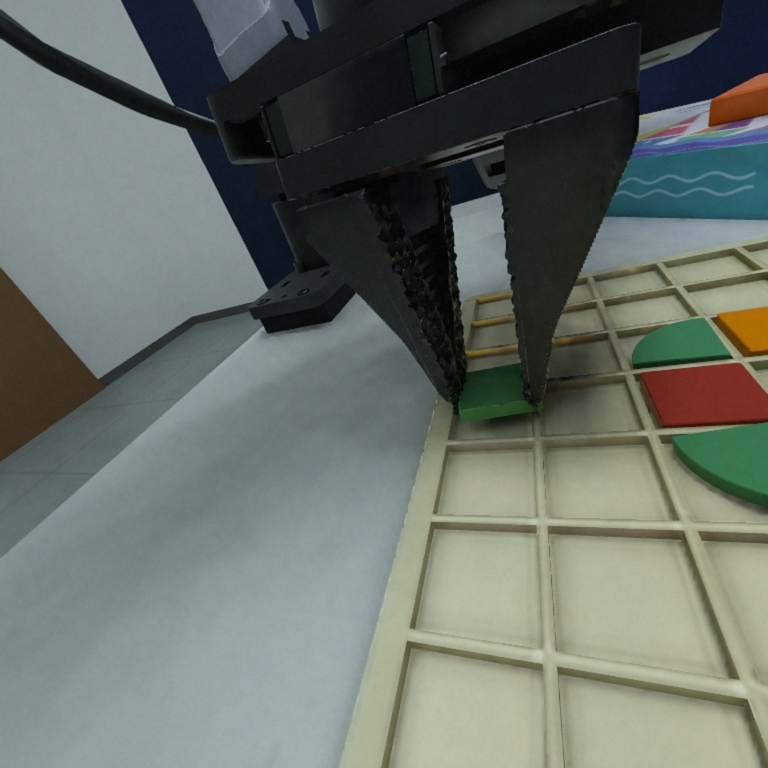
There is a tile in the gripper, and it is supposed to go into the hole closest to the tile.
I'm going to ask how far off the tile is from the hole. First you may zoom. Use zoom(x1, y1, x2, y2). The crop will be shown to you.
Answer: zoom(400, 320, 560, 480)
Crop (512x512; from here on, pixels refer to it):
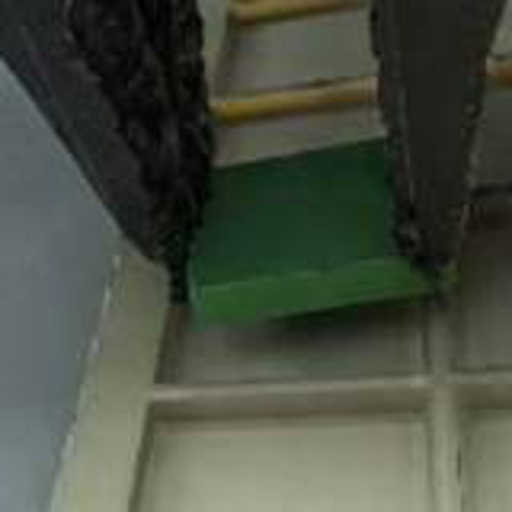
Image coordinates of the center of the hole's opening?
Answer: [289, 291]
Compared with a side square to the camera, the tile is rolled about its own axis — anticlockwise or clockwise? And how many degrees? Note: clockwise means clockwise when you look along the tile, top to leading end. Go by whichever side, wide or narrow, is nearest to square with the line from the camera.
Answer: Anticlockwise, 4.6°
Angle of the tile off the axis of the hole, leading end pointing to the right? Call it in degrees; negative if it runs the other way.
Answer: -2.9
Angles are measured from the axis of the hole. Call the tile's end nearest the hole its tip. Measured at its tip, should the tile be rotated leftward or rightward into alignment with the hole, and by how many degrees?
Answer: Rightward, 2.9°
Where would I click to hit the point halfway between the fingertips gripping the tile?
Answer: [304, 250]
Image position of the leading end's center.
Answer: [304, 244]
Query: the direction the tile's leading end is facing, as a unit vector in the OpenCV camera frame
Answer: [0.26, 0.85, 0.45]
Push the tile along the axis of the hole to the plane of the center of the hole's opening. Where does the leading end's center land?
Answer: [309, 269]
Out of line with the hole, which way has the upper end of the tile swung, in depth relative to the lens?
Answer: Away from the lens
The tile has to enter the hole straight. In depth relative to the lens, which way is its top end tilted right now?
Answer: Away from the lens
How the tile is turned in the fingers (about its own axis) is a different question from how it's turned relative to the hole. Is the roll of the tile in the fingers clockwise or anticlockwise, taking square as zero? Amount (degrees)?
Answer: Anticlockwise, 17.9°
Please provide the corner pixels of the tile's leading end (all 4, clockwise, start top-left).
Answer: [179, 208], [398, 169], [457, 288], [197, 329]
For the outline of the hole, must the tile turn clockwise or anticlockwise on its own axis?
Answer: Clockwise
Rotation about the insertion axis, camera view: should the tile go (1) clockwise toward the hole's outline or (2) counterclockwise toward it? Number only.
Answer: 1
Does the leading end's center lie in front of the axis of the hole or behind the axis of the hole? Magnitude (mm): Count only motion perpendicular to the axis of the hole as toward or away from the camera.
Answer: Behind, 3.3 mm
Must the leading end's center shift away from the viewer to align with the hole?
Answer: No
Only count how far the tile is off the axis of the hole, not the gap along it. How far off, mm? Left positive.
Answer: -2.6 mm
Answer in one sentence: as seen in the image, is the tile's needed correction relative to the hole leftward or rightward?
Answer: Its needed correction is leftward.
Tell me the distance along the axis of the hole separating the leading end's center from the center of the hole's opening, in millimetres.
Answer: 3.6 mm
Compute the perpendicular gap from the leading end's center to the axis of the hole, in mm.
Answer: 4.2 mm
